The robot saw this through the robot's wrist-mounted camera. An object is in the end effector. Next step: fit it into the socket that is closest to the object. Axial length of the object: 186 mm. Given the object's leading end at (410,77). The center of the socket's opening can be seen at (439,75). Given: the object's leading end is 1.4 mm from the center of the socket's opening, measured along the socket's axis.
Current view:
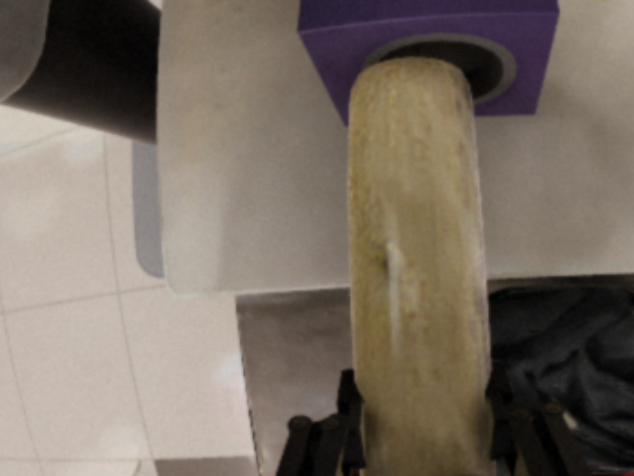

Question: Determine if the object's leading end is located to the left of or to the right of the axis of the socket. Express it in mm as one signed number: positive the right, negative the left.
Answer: -11.0
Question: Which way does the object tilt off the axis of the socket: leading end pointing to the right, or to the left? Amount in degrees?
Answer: 0 degrees
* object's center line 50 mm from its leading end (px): (415,197)
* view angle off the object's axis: 57 degrees
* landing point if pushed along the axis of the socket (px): (410,74)
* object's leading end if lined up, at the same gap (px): (439,78)
